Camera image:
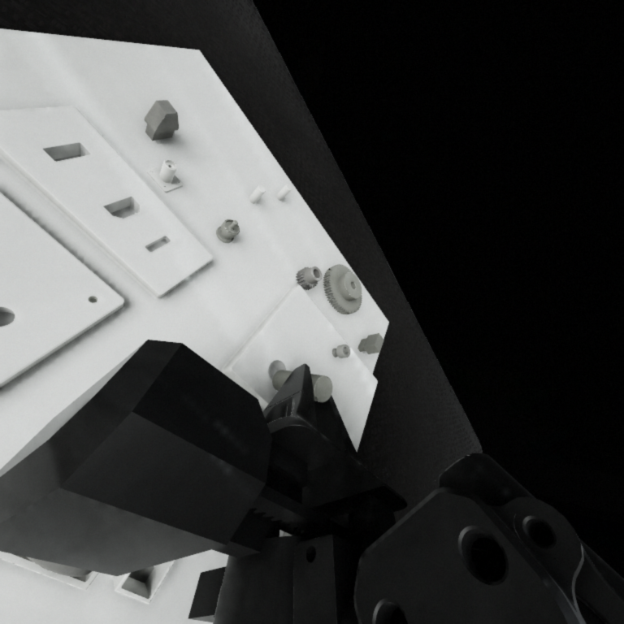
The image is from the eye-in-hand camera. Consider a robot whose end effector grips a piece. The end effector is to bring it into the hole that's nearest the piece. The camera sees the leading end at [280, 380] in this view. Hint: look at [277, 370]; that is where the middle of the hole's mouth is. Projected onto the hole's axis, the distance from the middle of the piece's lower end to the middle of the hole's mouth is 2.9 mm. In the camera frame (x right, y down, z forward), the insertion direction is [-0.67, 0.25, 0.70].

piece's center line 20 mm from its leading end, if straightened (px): [296, 379]
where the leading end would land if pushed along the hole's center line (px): [278, 380]
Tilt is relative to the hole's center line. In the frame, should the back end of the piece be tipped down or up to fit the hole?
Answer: up
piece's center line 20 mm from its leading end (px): [296, 383]
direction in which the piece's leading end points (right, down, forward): [-0.65, 0.11, 0.75]
